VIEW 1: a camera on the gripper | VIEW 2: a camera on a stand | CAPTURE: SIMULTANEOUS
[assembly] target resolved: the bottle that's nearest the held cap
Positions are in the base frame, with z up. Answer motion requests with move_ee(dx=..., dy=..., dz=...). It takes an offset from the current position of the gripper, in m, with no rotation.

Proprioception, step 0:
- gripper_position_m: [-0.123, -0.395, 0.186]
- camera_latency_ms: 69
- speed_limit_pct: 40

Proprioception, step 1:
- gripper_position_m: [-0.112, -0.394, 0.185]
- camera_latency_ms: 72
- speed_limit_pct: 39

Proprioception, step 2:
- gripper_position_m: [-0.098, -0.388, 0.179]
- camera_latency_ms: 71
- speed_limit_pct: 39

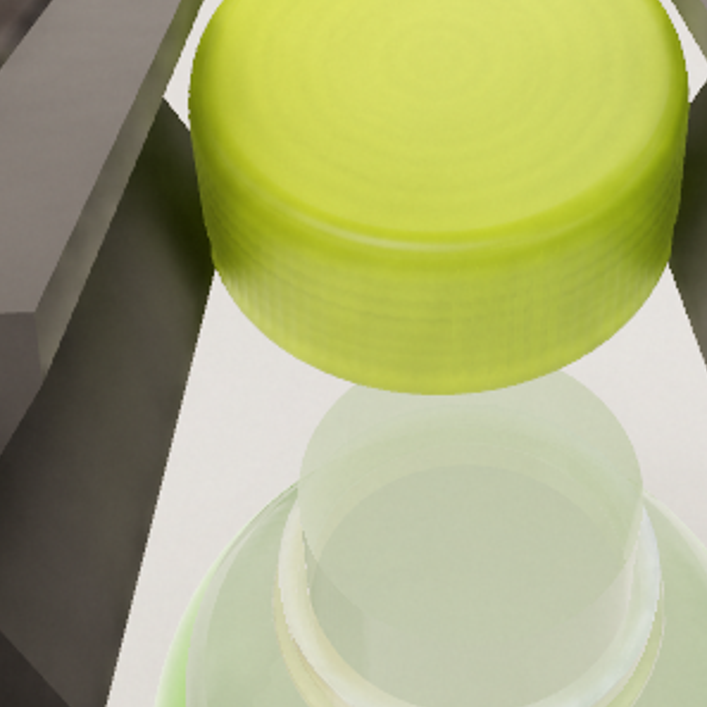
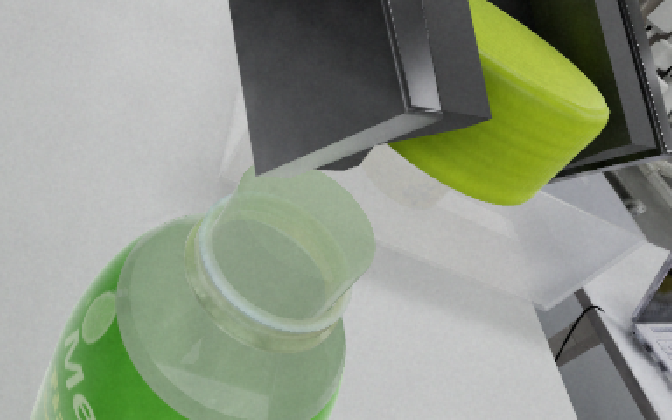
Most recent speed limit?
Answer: 39%
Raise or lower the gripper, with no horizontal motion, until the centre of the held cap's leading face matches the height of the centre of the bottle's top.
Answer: move_ee(dx=0.000, dy=0.000, dz=-0.027)
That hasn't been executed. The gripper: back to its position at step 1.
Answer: move_ee(dx=-0.014, dy=-0.006, dz=0.006)
